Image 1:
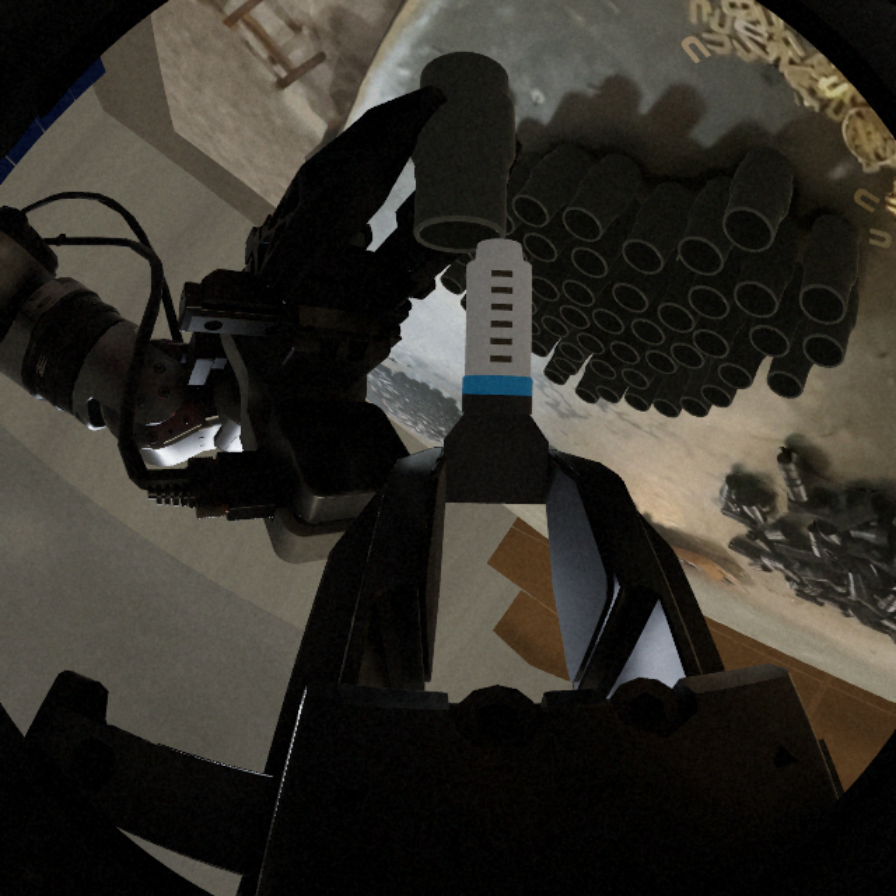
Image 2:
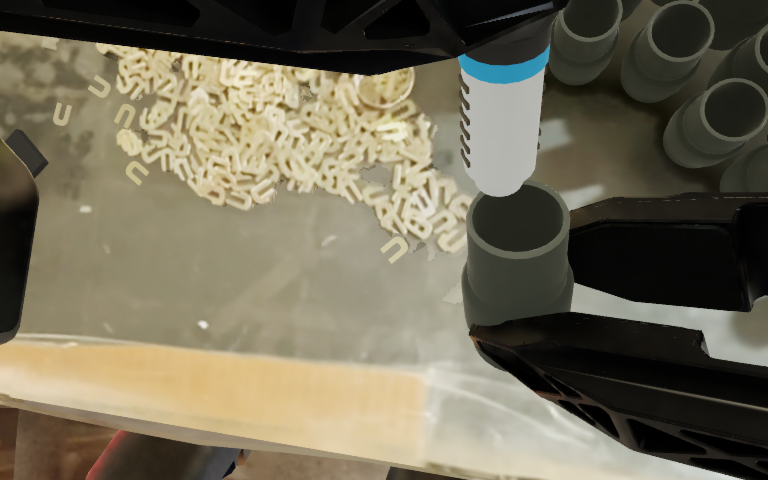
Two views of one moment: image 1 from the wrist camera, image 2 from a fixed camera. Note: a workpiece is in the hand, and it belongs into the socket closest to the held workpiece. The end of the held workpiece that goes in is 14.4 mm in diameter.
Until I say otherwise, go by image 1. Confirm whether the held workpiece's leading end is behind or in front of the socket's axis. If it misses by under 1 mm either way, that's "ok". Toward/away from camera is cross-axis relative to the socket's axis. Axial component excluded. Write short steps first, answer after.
Image 1: leading end at x=499, y=245, socket at x=459, y=237
Image 2: leading end at x=498, y=179, socket at x=517, y=214
Let g be the gap along the axis, d the offset away from image 1's camera, and s the offset to the right in image 1
s ≈ 9.1 mm
In image 1 it looks 1.4 mm out along the axis: 0.92 g + 0.39 d - 0.02 s = 1.4
In image 2 it looks -3.7 mm across the axis (right is positive): 0.92 d - 0.38 s = -3.7
Solving: g = 1.8 mm, d = -0.3 mm
So: ok

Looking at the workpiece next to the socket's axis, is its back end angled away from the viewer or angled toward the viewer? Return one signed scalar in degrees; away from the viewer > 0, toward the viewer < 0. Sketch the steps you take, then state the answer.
If it were straight, the workpiece would be seen about 68° from end-on
It's seen about 71° from end-on
Its back end leans 71 - 68 = 3° away from the viewer, so its leading end points toward the viewer
So: 3

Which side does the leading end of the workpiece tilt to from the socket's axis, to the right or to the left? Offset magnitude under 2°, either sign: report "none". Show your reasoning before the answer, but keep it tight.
Leading end at x=499, y=245
50 mm back along its center line: x=495, y=466
If it were straight, that would be at x=493, y=468
The difference has a component of 2.1 px to the right
At about 4.54 px/mm, that's 2.1 / 4.54 = 0.5 mm
Its back end leans asin(0.5 / 50) = 1° that way, so its leading end points to the left
So: none

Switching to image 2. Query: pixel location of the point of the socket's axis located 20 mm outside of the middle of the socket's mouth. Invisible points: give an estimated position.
x=516, y=143

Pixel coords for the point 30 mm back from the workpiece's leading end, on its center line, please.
x=503, y=58

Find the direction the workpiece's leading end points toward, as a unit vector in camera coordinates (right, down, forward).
[0.12, 0.63, 0.77]

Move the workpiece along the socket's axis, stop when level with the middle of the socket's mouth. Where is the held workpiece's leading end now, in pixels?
x=499, y=185

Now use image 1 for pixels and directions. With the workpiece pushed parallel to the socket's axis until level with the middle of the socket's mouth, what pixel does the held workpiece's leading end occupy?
x=499, y=238

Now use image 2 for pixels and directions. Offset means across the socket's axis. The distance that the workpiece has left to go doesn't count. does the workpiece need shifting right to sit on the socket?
yes

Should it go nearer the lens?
Yes

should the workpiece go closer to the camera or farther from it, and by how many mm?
closer to the camera, 8.4 mm
